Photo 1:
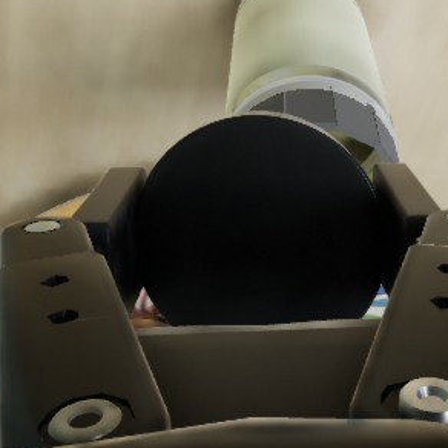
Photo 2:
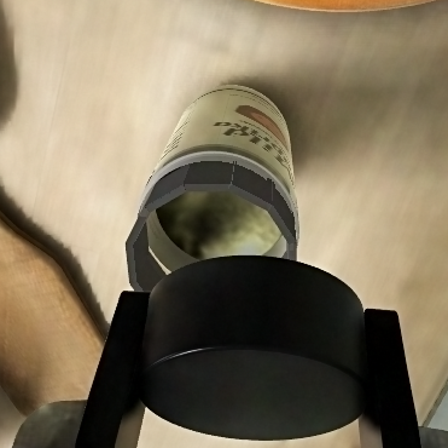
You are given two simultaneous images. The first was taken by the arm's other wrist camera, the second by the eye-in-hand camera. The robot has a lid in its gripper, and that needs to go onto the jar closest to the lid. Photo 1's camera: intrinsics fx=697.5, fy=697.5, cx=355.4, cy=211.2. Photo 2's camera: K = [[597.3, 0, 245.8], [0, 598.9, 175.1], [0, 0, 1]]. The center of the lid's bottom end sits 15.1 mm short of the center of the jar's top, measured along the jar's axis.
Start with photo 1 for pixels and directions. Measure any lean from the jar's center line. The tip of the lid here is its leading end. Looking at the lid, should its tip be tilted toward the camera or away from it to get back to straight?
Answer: toward
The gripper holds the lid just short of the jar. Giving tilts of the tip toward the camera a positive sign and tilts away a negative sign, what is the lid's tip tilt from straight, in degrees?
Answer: -27°
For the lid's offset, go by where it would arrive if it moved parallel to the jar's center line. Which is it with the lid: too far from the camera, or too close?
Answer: Too close to the camera, 5.1 mm.
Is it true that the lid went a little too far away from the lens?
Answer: No
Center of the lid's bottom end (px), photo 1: (265, 225)
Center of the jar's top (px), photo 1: (314, 201)
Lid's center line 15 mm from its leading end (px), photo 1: (263, 239)
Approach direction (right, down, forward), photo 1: [-0.10, -0.60, 0.79]
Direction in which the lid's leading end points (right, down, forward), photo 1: [-0.10, -0.17, 0.98]
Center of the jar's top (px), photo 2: (211, 263)
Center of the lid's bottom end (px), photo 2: (255, 315)
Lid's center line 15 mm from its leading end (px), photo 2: (253, 378)
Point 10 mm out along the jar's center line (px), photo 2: (207, 284)
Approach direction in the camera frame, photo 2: [0.04, -0.35, 0.94]
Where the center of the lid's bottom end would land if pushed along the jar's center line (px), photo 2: (257, 282)
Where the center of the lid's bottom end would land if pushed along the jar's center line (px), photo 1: (265, 185)
